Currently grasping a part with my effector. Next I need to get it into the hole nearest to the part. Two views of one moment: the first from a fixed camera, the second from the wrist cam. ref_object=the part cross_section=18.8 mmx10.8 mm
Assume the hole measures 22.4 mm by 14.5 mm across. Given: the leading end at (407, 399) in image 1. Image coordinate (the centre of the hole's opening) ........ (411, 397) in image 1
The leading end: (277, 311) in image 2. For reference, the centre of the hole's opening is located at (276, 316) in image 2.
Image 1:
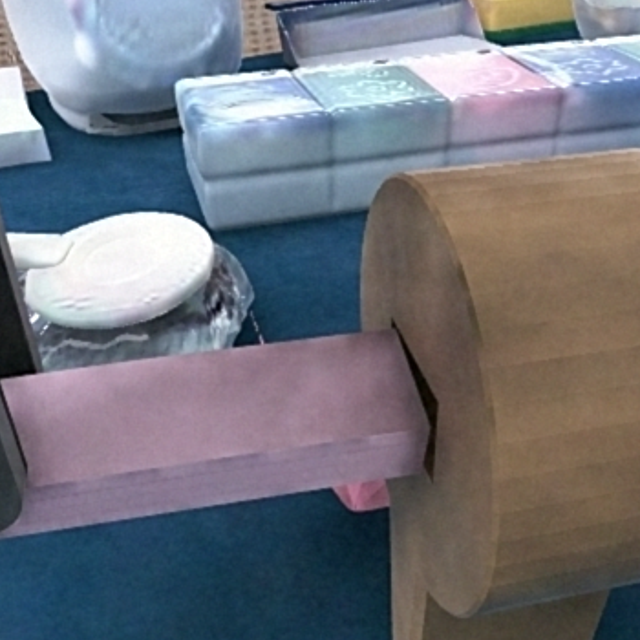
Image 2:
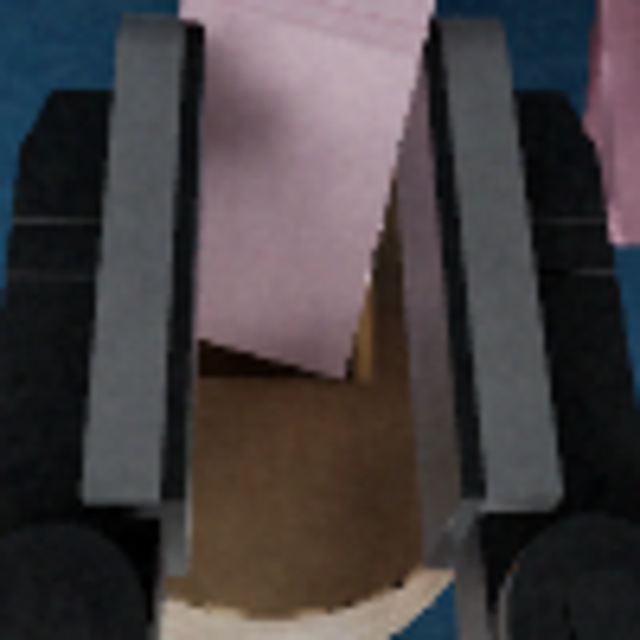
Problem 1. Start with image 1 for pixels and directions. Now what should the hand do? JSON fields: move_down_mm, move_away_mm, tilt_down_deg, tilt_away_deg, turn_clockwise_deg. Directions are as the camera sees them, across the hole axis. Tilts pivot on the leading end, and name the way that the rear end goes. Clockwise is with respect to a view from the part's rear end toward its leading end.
{"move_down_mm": -0.2, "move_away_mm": -0.2, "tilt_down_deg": 1, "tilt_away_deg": 0, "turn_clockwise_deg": -14}
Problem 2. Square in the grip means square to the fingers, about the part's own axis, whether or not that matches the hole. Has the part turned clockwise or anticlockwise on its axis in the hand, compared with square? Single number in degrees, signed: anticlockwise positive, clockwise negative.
-16.3
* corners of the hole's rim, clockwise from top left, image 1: (391, 316), (438, 402), (433, 485), (390, 393)
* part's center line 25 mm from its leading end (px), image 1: (236, 423)
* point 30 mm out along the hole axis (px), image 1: (204, 429)
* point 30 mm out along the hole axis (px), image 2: (284, 214)
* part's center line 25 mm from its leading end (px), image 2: (286, 231)
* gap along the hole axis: 1 mm
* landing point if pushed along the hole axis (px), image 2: (277, 313)
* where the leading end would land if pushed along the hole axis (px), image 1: (411, 399)
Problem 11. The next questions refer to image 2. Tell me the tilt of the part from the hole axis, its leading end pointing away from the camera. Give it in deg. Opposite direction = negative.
0.6
